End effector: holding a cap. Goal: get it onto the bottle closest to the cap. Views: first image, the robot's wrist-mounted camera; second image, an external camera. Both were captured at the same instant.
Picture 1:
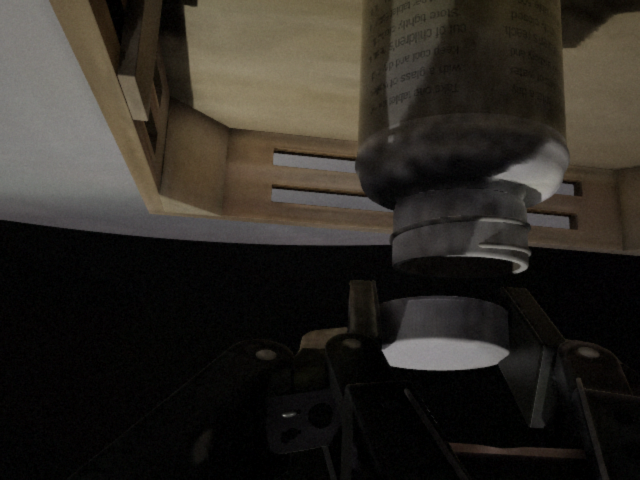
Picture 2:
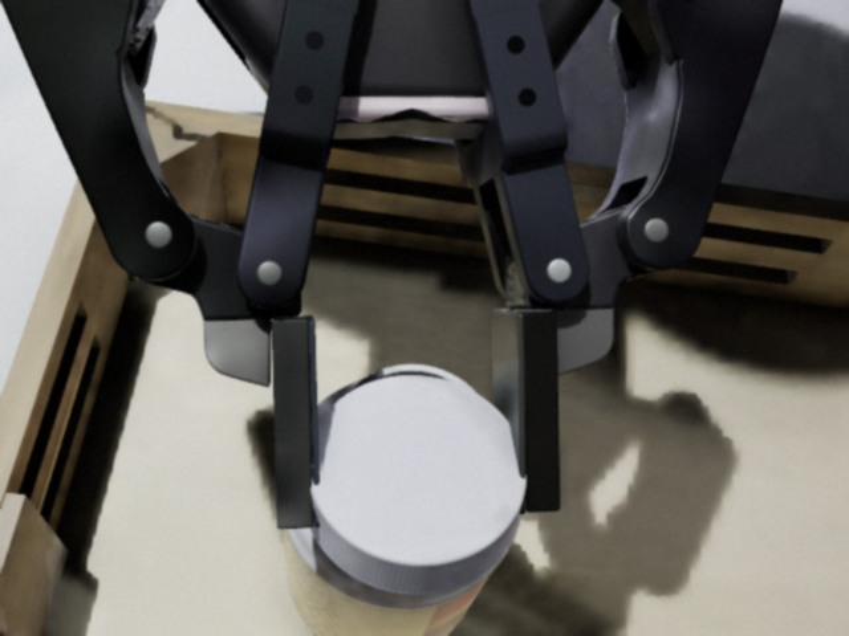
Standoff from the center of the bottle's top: 12 mm
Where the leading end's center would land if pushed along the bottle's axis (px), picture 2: [406, 514]
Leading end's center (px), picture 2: [412, 494]
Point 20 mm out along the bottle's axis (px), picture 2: [426, 396]
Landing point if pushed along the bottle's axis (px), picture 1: [435, 277]

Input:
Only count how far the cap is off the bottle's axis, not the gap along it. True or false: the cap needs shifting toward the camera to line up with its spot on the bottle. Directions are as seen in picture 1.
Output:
True

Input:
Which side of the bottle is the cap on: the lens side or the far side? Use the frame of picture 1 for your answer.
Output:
the far side
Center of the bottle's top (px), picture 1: [458, 268]

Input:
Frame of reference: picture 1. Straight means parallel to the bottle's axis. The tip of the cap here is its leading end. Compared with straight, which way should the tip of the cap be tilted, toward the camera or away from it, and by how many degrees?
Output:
Toward the camera, 10°

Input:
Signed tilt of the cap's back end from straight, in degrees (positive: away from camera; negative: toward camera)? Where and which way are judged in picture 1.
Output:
-10°
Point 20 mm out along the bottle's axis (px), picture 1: [459, 345]
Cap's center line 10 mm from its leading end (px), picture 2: [417, 465]
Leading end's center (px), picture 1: [435, 317]

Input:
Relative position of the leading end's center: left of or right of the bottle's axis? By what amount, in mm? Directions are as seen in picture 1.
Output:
6 mm left

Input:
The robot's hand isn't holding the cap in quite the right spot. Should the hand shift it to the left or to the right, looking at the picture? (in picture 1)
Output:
It should shift it to the right.
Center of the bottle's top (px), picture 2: [415, 438]
